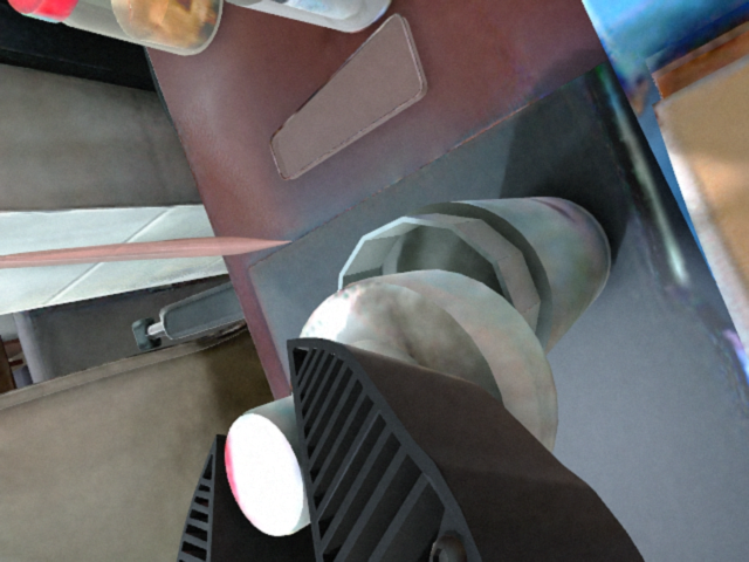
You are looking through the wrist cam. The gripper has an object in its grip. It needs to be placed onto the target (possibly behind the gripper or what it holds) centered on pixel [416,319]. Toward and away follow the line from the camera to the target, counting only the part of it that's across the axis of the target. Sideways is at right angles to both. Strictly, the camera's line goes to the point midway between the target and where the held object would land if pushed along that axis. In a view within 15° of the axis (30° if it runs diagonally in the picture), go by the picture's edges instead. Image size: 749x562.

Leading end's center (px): (434, 390)
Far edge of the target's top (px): (351, 362)
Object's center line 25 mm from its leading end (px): (373, 419)
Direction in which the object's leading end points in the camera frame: [0.62, -0.07, 0.78]
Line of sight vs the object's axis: 35.2°
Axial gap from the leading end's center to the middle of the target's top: 6.8 mm
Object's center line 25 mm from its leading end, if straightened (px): (382, 431)
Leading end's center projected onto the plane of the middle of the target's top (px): (446, 381)

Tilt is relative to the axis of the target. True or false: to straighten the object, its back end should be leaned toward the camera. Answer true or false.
true

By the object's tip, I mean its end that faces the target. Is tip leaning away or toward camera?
toward

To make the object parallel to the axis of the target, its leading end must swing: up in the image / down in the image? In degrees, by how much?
6.7° up

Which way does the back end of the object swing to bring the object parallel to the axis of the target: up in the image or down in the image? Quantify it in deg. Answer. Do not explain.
6.7° down
